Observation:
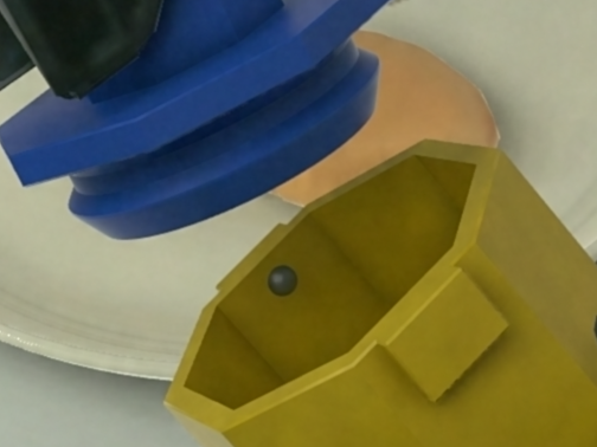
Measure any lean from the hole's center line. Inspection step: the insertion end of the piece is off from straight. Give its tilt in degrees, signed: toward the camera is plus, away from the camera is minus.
3°

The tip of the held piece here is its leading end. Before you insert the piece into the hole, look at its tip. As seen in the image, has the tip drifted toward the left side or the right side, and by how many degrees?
The left side, 14 degrees

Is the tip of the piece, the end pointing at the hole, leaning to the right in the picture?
No

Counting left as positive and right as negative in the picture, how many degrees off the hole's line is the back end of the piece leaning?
-14°

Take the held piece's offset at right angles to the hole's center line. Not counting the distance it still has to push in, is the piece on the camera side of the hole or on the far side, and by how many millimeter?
On the camera side, 1 mm.

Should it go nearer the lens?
No

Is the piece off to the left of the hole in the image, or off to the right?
It's off to the right.

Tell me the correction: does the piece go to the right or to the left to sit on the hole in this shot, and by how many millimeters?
To the left, 1 millimeter

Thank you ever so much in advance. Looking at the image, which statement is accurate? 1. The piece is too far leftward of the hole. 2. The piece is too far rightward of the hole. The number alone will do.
2
